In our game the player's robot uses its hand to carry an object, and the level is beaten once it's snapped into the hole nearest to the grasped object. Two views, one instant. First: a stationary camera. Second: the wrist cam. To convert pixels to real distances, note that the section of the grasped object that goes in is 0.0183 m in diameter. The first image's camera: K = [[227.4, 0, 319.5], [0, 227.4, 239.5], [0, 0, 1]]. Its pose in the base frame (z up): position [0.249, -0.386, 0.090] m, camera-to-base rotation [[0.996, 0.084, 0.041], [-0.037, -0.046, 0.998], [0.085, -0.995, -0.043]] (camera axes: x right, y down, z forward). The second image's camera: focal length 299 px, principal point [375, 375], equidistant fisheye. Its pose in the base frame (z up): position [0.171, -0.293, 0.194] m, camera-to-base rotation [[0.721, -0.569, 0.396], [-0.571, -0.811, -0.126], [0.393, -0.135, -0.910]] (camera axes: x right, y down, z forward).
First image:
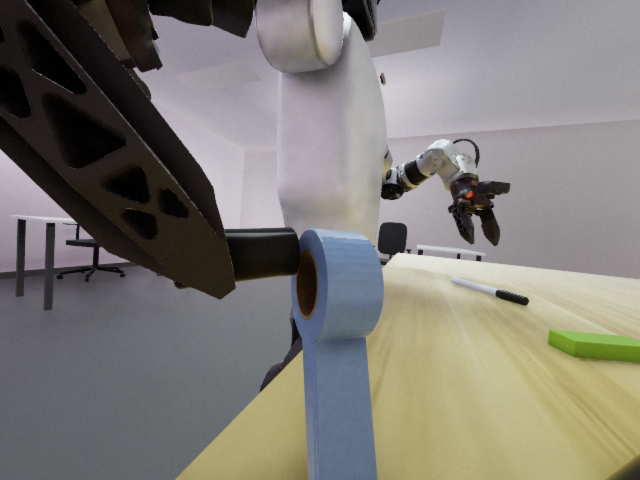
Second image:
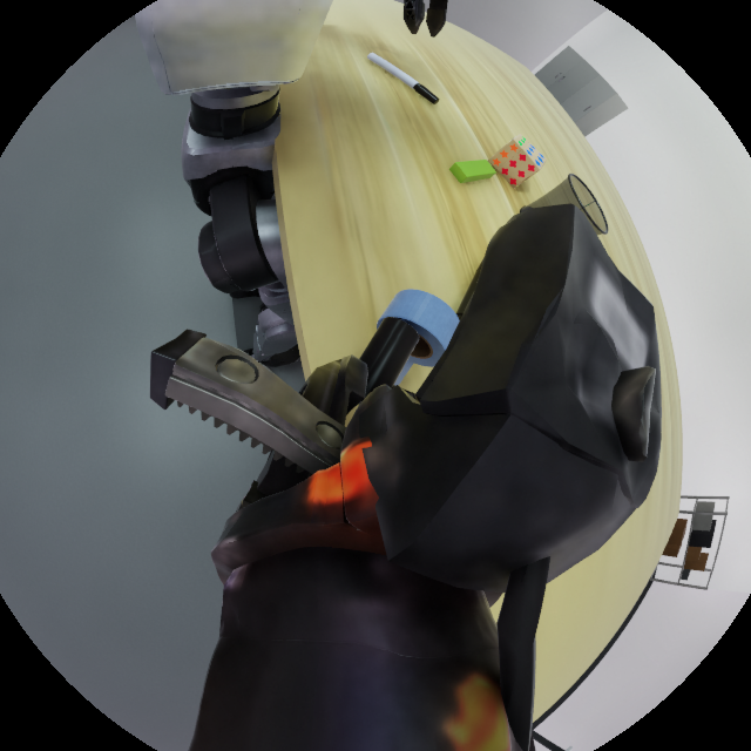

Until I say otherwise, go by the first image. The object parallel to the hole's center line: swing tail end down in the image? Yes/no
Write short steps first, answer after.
Leading end at [293, 250]
20 mm back along its center line: [237, 255]
If it were straight, that would be at [237, 248]
The difference has a component of 6.9 px down in the image
At about 2.88 px/mm, that's 6.9 / 2.88 = 2.4 mm
Its tail end leans asin(2.4 / 20) = 7° that way, so its leading end points up in the image
So: no

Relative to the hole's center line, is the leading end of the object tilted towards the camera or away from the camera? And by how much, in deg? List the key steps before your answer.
If it were straight, the object would be seen about 75° from end-on
It's seen about 73° from end-on
Its tail end leans 75 - 73 = 2° towards the camera, so its leading end points away from the camera
So: away, 2°

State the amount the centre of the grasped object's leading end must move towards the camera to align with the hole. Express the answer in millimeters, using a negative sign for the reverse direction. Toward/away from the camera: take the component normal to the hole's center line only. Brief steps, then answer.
The first image: leading end at [293, 250], hole at [305, 283]
The second image: leading end at [401, 328], hole at [410, 343]
Let g be the gap along the axis, d the offset away from the first image's camera, and s the offset downward in the first image
s ≈ -11.7 mm
In the first image it looks 4.8 mm out along the axis: 0.95 g + 0.32 d + 0.02 s = 4.8
In the second image it looks -6.7 mm across the axis (right is positive): -0.99 d - 0.15 s = -6.7
Solving: g = 2.4 mm, d = 8.5 mm
So: 8.5
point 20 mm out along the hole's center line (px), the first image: [244, 284]
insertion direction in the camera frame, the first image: [0.93, 0.06, 0.37]
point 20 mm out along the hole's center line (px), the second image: [391, 376]
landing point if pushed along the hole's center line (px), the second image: [404, 324]
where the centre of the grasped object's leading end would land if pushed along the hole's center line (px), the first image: [299, 251]

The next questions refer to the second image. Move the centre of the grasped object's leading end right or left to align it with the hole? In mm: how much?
right, 7.0 mm
